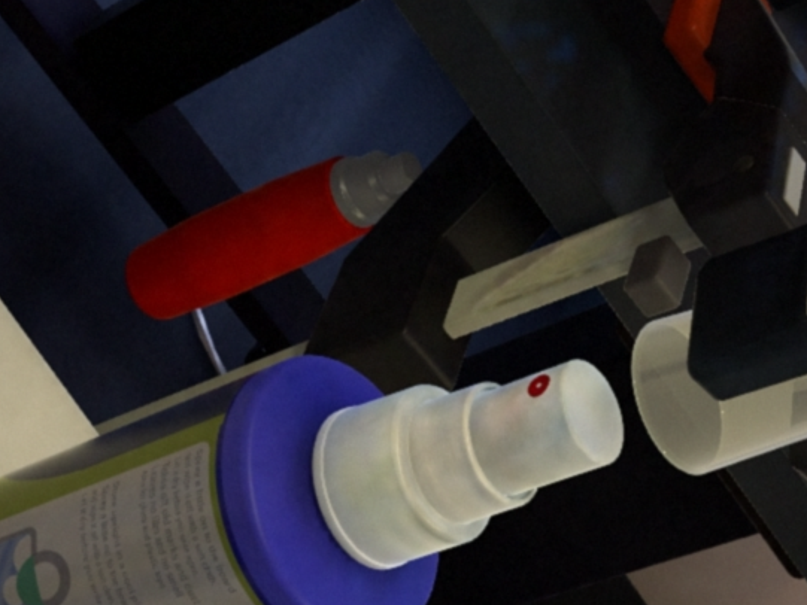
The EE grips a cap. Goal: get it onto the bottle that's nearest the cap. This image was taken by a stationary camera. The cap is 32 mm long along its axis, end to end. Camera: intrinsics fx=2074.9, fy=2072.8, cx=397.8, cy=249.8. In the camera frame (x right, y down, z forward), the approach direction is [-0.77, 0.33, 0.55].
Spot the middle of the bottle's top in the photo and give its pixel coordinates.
[594, 410]

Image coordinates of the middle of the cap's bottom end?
[678, 396]

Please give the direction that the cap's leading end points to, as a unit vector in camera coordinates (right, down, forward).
[-0.75, 0.30, 0.59]

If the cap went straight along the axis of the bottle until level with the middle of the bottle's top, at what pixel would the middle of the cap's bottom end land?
[598, 424]

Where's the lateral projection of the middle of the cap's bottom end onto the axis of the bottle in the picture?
[674, 382]

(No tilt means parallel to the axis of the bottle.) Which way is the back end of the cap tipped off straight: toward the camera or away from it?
The back end is tipped toward the camera.

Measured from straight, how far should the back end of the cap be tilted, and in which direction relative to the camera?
3°, away from the camera

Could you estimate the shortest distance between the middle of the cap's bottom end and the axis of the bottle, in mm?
2 mm
